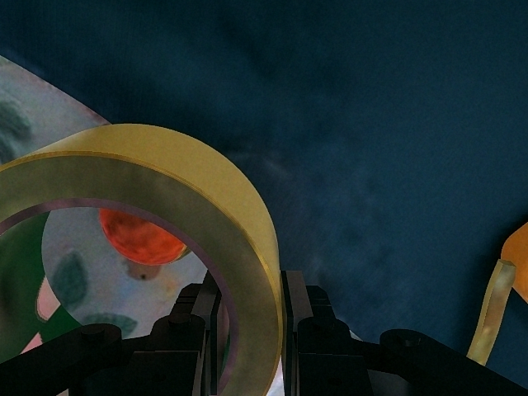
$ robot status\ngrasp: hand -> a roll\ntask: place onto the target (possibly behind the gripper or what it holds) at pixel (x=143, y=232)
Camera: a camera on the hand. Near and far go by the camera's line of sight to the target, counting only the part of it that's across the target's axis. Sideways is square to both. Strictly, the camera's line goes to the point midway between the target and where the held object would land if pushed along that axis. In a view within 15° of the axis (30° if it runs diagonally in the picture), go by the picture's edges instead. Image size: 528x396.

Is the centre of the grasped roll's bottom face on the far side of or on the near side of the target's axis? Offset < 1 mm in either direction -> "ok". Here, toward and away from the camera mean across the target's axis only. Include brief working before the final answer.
Leading end at (140, 261), target at (143, 232)
Gap along the axis ≈ 17.5 mm
Pushed straight on, it lands at (151, 241)
Its miss has a component of 4.2 px to the far side
Scale that way ≈ 2.19 px/mm
Offset = 4.2 / 2.19 = 1.9 mm
=> Far side
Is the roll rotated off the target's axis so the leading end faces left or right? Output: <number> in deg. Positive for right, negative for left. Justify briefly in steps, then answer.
Leading end at (140, 261)
30 mm back along its center line: (116, 301)
If it were straight, that would be at (118, 306)
The difference has a component of 3.5 px left
At about 3.21 px/mm, that's 3.5 / 3.21 = 1.1 mm
Its tail end leans asin(1.1 / 30) = 2° that way, so its leading end points right
=> 2
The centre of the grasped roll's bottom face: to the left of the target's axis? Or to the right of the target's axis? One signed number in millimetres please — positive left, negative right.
-4.4
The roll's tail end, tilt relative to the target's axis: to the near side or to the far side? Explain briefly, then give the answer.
If it were straight, the roll would be seen about 31° from end-on
It's seen about 29° from end-on
Its tail end leans 31 - 29 = 2° to the near side, so its leading end points to the far side
=> Near side
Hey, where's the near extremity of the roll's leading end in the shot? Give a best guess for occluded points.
(205, 143)
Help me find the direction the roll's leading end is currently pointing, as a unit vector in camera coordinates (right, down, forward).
[0.01, -0.29, 0.96]
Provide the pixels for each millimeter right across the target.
2.5
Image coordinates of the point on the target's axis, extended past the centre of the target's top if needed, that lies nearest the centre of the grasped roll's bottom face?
(132, 252)
